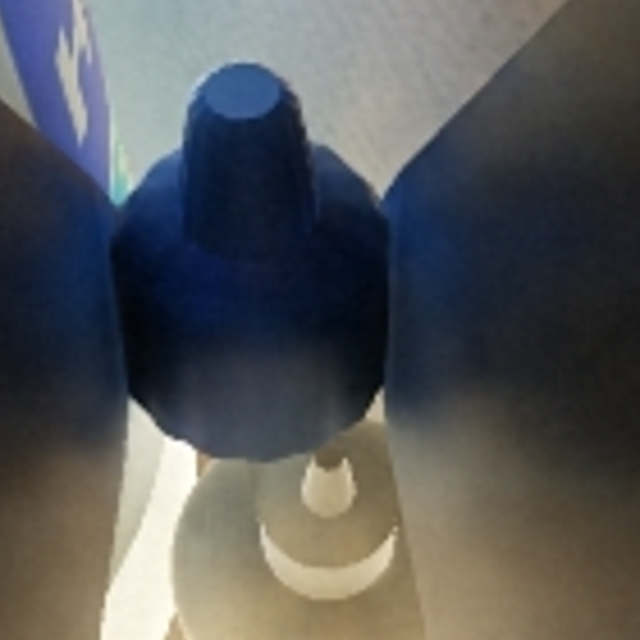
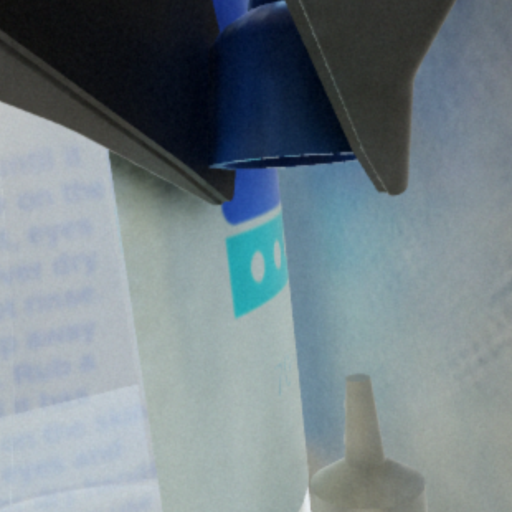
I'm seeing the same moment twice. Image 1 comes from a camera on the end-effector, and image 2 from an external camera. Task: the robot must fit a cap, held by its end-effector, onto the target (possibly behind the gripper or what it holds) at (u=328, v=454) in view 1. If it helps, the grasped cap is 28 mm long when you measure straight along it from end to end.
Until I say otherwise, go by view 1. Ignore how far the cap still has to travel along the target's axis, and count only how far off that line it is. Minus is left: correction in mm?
5.3 mm

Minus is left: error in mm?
-5.3 mm

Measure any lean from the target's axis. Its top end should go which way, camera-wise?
Toward the camera.
